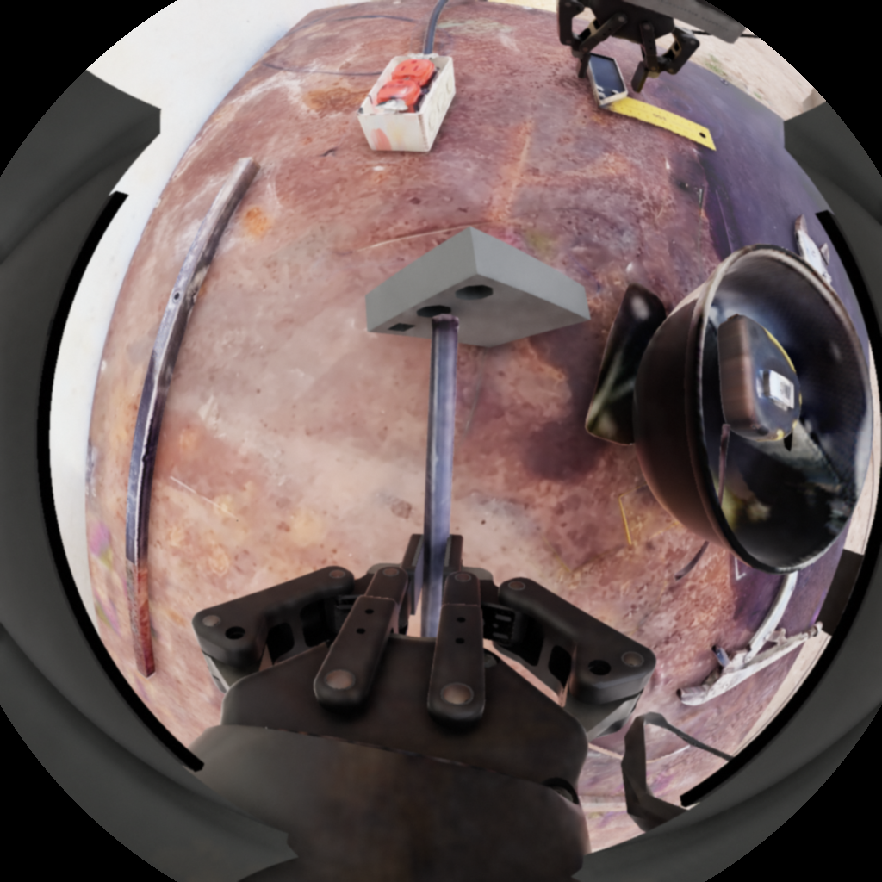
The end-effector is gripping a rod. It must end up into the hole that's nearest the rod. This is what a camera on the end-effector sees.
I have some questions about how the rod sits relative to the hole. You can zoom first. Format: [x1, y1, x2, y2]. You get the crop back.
[370, 260, 540, 430]
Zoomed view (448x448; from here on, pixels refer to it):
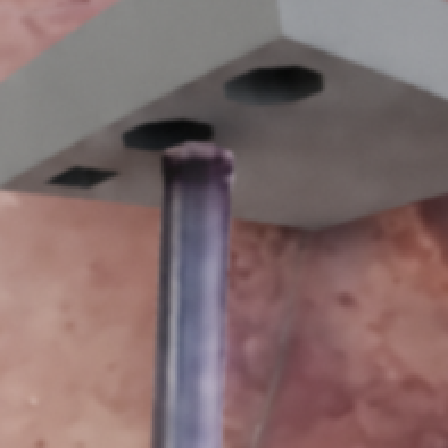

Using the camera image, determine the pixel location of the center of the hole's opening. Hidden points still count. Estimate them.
(167, 135)

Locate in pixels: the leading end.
(198, 149)

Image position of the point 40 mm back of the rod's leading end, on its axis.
(189, 377)

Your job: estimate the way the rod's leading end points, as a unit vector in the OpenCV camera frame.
[0.04, -1.00, -0.02]

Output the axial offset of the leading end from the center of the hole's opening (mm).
2.9 mm

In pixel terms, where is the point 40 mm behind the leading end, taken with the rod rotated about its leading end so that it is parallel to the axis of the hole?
(223, 376)

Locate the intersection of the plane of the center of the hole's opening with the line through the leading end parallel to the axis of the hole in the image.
(197, 134)

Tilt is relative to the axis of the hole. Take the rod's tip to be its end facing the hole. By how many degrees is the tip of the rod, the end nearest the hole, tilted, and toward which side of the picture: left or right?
8.1° to the right

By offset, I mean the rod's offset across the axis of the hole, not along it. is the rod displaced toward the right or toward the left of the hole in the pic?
toward the right

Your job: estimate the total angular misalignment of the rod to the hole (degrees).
8.1°
